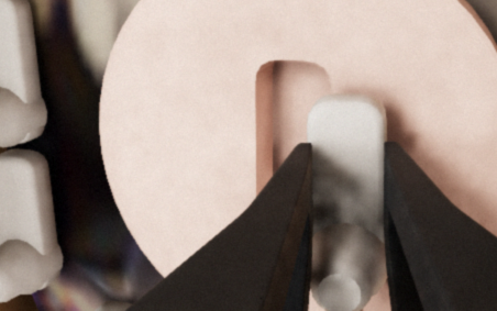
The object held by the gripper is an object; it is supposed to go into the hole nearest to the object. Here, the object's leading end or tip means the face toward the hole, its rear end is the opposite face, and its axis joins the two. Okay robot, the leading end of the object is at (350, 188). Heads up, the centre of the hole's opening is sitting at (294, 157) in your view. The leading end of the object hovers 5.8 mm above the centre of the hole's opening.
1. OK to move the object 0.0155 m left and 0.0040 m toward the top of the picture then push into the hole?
Not yet. Swing the object's rear end 5.3° left, pivoting on its leading end. Then make that move, and slide it straight in.
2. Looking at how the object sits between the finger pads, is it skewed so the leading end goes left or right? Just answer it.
right
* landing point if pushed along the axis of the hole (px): (356, 177)
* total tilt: 5.3°
